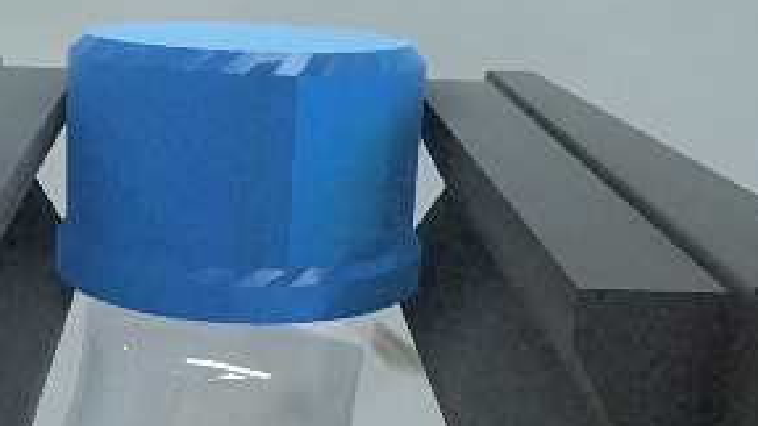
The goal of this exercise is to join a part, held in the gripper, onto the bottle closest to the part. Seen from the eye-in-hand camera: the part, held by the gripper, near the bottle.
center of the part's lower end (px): (237, 266)
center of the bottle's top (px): (226, 324)
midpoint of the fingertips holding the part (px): (239, 181)
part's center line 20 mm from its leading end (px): (246, 45)
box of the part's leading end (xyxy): [56, 221, 419, 326]
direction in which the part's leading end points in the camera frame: [-0.03, 0.97, 0.26]
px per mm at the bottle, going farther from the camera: 3.5
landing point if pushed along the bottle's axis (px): (228, 322)

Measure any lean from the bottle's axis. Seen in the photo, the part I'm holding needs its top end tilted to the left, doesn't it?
No

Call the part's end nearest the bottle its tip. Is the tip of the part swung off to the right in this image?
Yes.

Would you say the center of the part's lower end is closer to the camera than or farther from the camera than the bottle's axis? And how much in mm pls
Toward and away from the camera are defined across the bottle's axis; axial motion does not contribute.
0 mm
